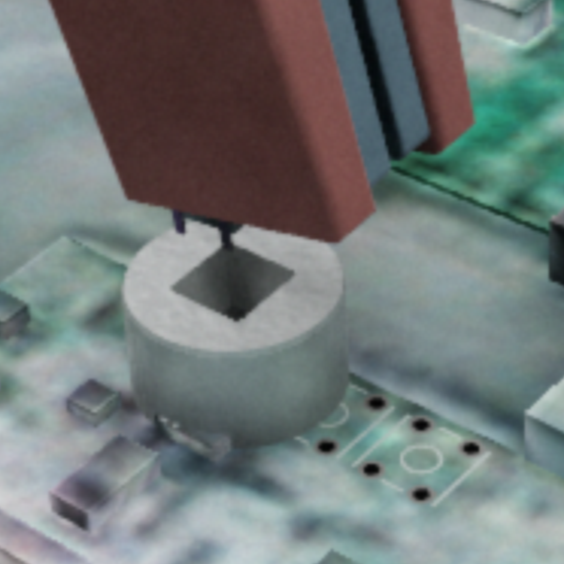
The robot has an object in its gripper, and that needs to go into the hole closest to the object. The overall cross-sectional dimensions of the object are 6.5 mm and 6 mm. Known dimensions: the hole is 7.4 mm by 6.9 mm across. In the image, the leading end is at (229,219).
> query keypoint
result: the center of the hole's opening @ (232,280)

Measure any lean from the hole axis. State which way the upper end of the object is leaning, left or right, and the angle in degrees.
Left, 5 degrees

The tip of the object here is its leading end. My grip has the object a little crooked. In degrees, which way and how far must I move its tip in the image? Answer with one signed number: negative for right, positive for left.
5°
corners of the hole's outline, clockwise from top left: (167,289), (227,241), (298,272), (237,322)
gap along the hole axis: 6 mm
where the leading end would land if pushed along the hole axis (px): (234,281)
